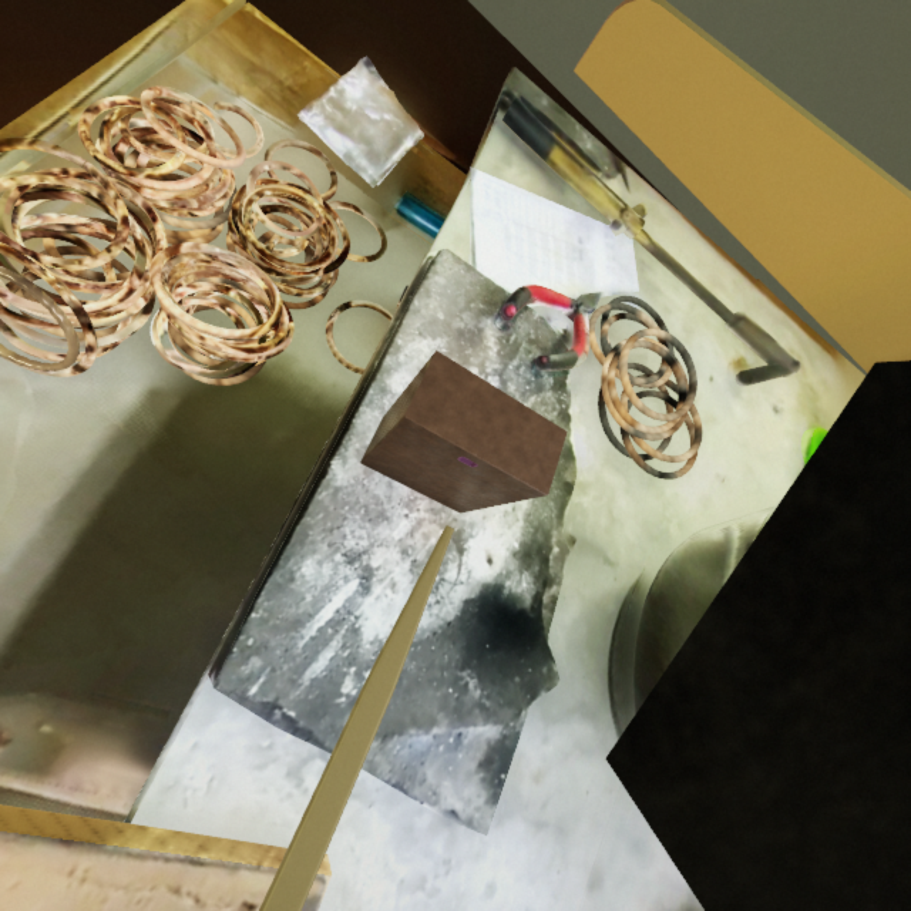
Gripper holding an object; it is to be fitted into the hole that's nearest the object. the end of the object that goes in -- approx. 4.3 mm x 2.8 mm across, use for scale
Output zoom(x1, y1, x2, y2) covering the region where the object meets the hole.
zoom(350, 450, 610, 710)
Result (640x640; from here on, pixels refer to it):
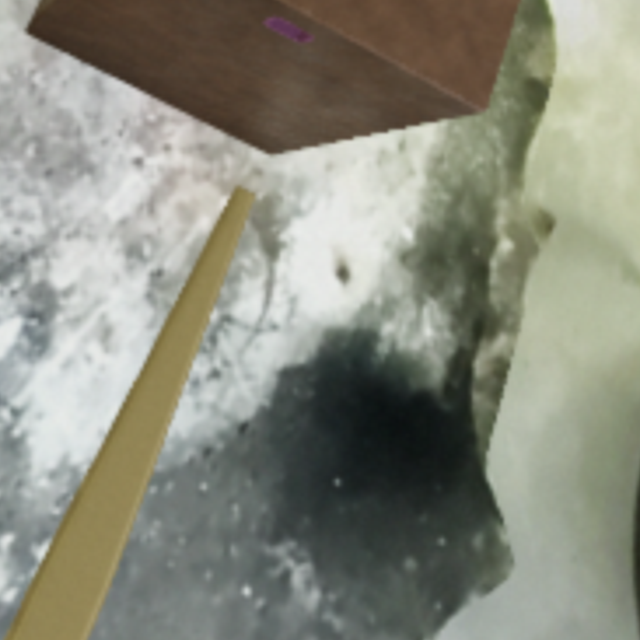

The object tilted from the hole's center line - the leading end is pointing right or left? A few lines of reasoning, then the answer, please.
Leading end at x=245, y=190
30 mm back along its center line: x=130, y=450
If it were straight, that would be at x=142, y=454
The difference has a component of 12.7 px left
At about 9.6 px/mm, that's 12.7 / 9.6 = 1.3 mm
Its tail end leans asin(1.3 / 30) = 2° that way, so its leading end points right
Answer: Right

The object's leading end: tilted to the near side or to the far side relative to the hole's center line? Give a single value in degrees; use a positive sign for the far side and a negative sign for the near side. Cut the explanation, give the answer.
+4

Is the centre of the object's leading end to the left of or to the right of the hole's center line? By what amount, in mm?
2.3 mm right

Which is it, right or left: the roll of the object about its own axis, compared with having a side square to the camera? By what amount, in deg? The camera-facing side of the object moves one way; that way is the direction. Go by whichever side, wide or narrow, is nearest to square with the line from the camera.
Can't tell exactly from this view: probably between 24° left and 20° right. I'd look again from closer, or from another side.

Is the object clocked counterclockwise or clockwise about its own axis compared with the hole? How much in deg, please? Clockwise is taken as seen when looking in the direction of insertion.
Can't tell exactly from this view: somewhere between 34° clockwise and 10° counterclockwise. A closer look or another angle would help.

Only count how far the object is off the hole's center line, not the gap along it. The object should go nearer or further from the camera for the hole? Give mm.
Further, 6.9 mm.

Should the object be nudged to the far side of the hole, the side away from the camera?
Yes
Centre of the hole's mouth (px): x=288, y=30
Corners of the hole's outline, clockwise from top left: x=264, y=23, x=277, y=17, x=312, y=36, x=299, y=42
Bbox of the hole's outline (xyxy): [264, 17, 312, 42]
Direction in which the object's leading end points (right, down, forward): [0.39, -0.82, 0.42]
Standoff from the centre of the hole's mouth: 23.3 mm
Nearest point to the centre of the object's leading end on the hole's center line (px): x=223, y=194
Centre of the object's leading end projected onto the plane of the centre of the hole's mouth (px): x=312, y=18
